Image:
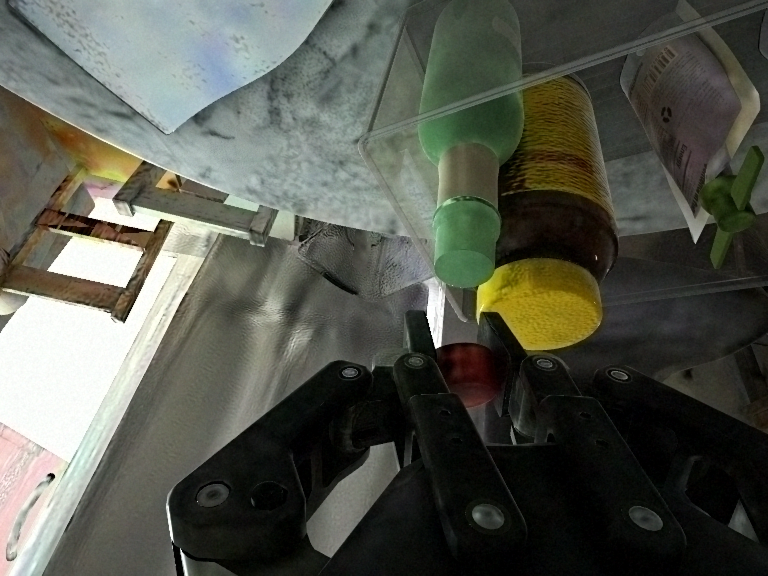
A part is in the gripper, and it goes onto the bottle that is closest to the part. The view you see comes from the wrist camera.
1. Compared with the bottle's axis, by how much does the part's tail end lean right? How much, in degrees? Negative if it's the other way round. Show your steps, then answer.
Leading end at (457, 359)
10 mm back along its center line: (461, 386)
If it were straight, that would be at (455, 386)
The difference has a component of 5.4 px right
At about 3.1 px/mm, that's 5.4 / 3.1 = 1.7 mm
Its tail end leans asin(1.7 / 10) = 10° that way, so its leading end points left
Answer: 10

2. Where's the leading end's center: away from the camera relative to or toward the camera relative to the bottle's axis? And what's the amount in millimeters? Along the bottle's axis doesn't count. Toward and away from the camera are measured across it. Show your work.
Leading end at (457, 359), bottle at (463, 269)
Gap along the axis ≈ 29.9 mm
Pushed straight on, it lands at (461, 289)
Its miss has a component of 19.9 px away from the camera
Scale that way ≈ 1.68 px/mm
Offset = 19.9 / 1.68 = 11.8 mm
Answer: away, 11.8 mm
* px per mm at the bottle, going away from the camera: 1.8
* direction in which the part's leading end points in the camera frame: [-0.03, -0.80, 0.60]
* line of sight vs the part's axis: 63°
